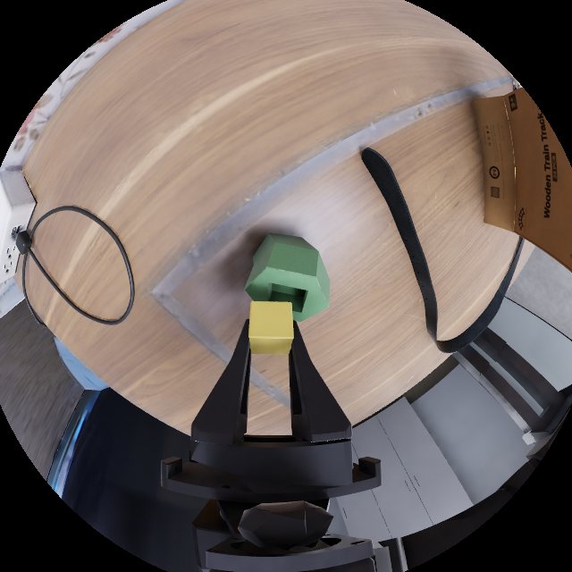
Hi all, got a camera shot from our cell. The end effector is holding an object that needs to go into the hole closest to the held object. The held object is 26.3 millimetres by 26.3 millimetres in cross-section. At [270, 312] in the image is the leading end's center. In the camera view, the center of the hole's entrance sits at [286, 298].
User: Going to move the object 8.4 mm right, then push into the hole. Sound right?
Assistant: Not yet. Tilt the object's rear end 12 deg left, pivoting on its leading end. Then make that move, and guide it straight in.
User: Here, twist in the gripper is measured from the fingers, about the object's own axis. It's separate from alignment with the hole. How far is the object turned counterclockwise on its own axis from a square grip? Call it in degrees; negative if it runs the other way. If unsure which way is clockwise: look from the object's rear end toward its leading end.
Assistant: 0
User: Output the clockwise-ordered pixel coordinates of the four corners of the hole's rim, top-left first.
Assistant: [268, 282], [308, 290], [301, 312], [267, 305]
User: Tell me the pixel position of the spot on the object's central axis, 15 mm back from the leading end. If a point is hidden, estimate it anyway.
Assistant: [270, 331]
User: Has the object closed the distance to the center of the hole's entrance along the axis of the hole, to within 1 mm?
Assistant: no
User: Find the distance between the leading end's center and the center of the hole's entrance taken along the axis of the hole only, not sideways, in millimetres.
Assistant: 14.2
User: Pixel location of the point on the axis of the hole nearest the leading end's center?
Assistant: [282, 314]
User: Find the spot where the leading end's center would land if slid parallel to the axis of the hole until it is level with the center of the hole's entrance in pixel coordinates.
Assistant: [274, 296]
